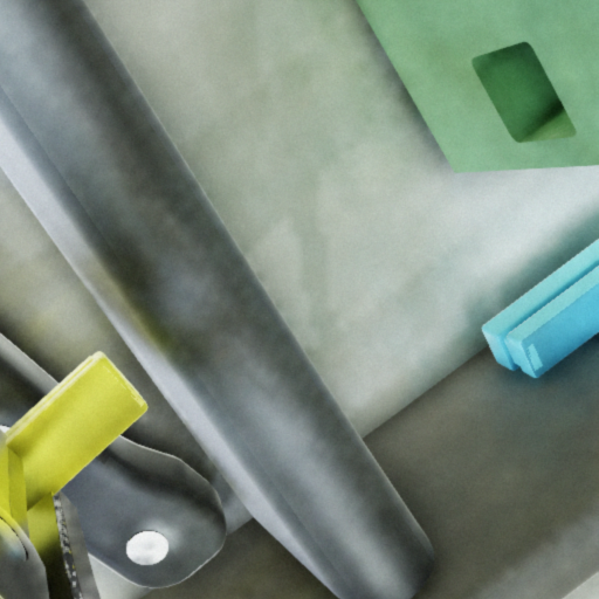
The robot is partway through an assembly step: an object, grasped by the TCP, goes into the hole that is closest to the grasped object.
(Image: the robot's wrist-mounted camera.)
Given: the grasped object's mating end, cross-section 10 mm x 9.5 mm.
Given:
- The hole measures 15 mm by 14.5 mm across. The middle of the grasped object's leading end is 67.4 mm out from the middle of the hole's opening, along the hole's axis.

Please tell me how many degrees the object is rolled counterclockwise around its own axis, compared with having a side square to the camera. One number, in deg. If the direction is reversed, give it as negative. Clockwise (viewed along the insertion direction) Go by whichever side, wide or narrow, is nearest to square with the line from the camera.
-10
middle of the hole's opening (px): x=521, y=95
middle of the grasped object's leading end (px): x=123, y=376
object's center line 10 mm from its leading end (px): x=69, y=425
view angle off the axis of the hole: 61°
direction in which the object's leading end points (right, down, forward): [0.74, -0.67, 0.04]
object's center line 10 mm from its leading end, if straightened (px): x=64, y=418
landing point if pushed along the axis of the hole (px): x=522, y=95
